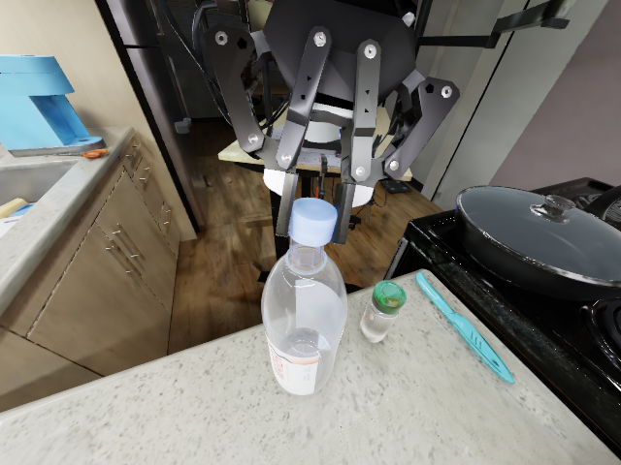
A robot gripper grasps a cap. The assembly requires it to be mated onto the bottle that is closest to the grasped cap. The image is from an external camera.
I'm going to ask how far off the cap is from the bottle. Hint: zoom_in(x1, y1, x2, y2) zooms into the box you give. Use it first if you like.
zoom_in(260, 180, 360, 280)
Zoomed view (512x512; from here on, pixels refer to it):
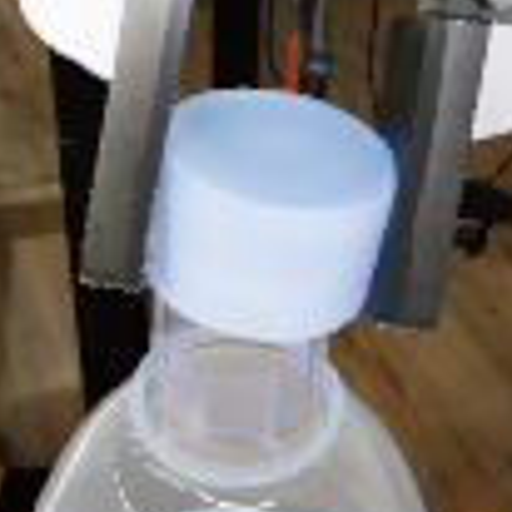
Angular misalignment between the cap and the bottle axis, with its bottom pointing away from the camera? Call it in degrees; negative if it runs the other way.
-5
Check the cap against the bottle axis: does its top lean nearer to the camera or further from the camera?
further
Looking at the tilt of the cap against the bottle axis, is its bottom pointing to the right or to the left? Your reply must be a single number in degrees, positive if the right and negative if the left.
-8
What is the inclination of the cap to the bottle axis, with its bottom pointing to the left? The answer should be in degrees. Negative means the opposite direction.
8
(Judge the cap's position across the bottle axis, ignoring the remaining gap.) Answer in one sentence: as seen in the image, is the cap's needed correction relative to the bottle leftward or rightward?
Its needed correction is leftward.
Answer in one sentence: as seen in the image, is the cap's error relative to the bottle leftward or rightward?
Its error is rightward.
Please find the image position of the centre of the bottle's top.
(239, 308)
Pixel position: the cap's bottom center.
(254, 266)
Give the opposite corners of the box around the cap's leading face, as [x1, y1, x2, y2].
[139, 201, 366, 342]
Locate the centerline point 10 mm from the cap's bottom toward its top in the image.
(268, 202)
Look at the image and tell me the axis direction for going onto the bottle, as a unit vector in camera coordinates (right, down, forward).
[-0.04, 0.75, 0.66]
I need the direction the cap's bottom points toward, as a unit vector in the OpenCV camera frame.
[-0.17, 0.79, 0.58]
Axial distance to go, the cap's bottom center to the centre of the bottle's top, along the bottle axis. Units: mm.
6 mm
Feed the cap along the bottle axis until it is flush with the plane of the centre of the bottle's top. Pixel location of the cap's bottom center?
(253, 299)
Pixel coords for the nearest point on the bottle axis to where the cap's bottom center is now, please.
(241, 275)
